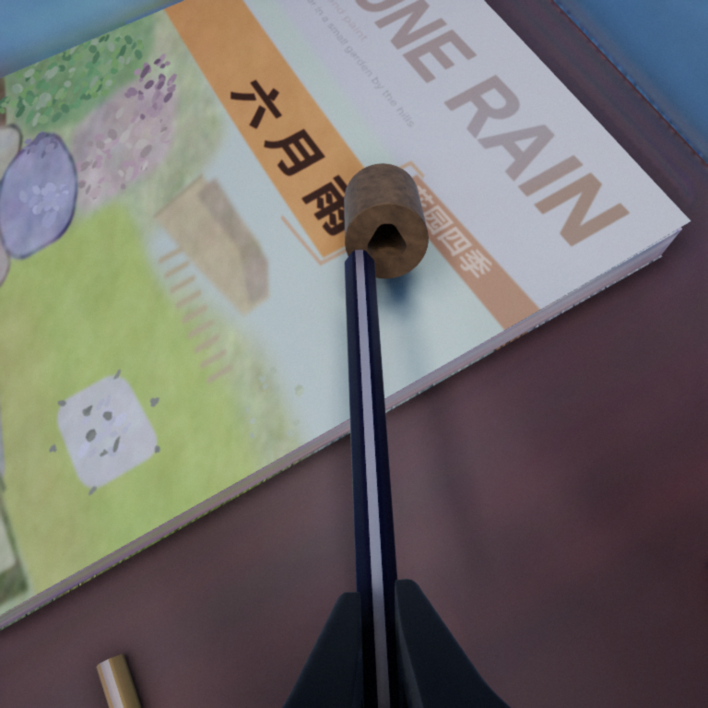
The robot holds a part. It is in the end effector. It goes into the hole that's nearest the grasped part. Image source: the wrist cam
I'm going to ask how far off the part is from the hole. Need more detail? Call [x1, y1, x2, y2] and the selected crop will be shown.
[280, 170, 450, 340]
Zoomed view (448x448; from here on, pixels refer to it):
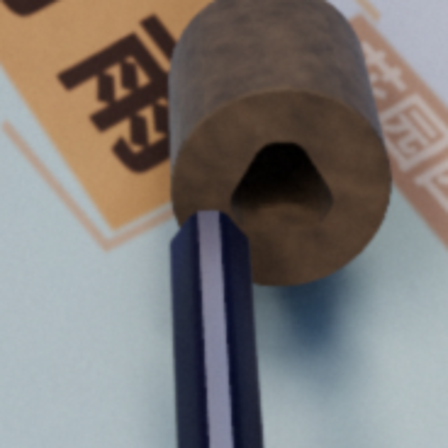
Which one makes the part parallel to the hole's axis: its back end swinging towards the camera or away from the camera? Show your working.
Leading end at (209, 238)
10 mm back along its center line: (213, 324)
If it were straight, that would be at (212, 295)
The difference has a component of 32.8 px away from the camera
At about 10.07 px/mm, that's 32.8 / 10.07 = 3.3 mm
Its back end leans asin(3.3 / 10) = 19° that way, so its leading end points towards the camera
So: towards
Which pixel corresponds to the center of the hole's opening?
(281, 192)
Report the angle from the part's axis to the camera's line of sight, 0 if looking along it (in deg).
47°
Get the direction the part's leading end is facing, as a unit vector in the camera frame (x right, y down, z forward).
[-0.04, -0.82, 0.57]
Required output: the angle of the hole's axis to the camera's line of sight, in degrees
27°
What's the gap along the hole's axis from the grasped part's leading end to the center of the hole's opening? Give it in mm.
8.3 mm
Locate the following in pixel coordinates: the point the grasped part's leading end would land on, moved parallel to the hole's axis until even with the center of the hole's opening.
(207, 196)
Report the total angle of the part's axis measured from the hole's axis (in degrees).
19°
